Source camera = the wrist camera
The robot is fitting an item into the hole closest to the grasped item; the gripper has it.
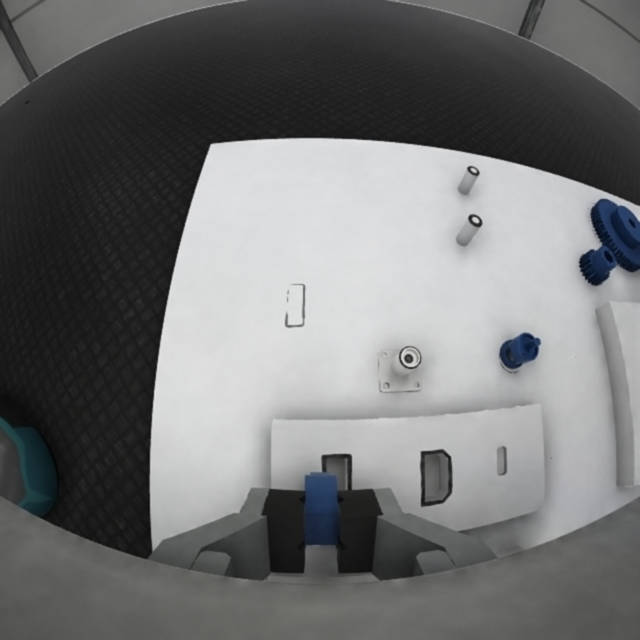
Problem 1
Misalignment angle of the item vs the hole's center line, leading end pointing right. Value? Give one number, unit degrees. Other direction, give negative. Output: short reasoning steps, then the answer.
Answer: Leading end at (319, 498)
20 mm back along its center line: (321, 521)
If it were straight, that would be at (320, 512)
The difference has a component of 0.2 px right
At about 3.84 px/mm, that's 0.2 / 3.84 = 0.1 mm
Its back end leans asin(0.1 / 20) = 0° that way
So: 0

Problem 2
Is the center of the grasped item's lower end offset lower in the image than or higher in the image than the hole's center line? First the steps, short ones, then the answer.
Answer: Leading end at (319, 498), hole at (337, 484)
Gap along the axis ≈ 8.9 mm
Pushed straight in, it lands at (319, 493)
Its miss has a component of 8.5 px down in the image
Scale that way ≈ 2.69 px/mm
Offset = 8.5 / 2.69 = 3.2 mm
So: Lower

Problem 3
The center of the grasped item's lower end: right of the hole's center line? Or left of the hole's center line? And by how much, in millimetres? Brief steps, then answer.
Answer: Leading end at (319, 498), hole at (337, 484)
Gap along the axis ≈ 8.9 mm
Pushed straight in, it lands at (319, 493)
Its miss has a component of 17.8 px left
Scale that way ≈ 2.86 px/mm
Offset = 17.8 / 2.86 = 6.2 mm
So: Left, 6.2 mm

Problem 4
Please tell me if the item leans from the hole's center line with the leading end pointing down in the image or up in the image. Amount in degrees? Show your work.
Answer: Leading end at (319, 498)
20 mm back along its center line: (321, 521)
If it were straight, that would be at (320, 512)
The difference has a component of 8.6 px down in the image
At about 3.46 px/mm, that's 8.6 / 3.46 = 2.5 mm
Its back end leans asin(2.5 / 20) = 7° that way, so its leading end points up in the image
So: Up, 7°

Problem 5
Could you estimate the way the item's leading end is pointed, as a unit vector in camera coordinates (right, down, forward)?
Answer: [-0.02, 0.23, 0.97]

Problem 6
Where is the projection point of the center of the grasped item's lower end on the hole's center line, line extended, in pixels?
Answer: (339, 488)
